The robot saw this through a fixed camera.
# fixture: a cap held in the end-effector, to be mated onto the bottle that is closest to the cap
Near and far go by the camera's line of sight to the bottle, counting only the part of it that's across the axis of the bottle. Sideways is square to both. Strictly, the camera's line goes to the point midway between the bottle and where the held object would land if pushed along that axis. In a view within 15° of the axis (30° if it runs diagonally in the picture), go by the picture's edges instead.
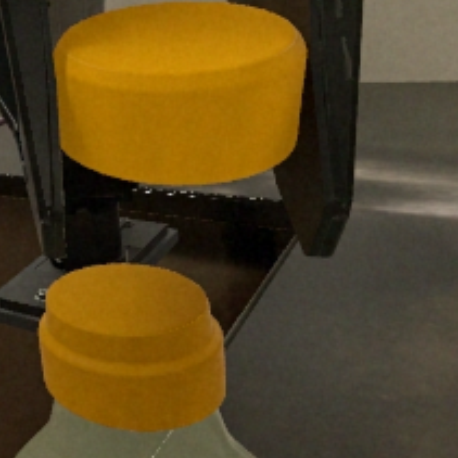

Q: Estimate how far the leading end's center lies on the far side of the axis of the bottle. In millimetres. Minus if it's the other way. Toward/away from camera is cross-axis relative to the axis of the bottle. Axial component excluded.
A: -9.4
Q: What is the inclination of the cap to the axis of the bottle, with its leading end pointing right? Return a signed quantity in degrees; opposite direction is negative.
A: -4
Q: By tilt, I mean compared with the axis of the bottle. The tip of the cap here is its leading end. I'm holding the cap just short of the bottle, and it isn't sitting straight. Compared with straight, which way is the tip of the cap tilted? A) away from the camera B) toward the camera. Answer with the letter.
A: A
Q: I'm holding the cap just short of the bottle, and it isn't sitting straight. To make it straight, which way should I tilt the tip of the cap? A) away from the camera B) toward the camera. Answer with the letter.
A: B
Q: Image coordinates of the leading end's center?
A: (168,131)
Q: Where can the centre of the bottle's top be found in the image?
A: (123,295)
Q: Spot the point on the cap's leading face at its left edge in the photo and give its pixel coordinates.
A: (56,132)
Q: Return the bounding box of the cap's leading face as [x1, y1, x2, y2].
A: [56, 88, 296, 186]
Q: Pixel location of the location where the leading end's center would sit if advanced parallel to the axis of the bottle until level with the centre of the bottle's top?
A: (182,324)
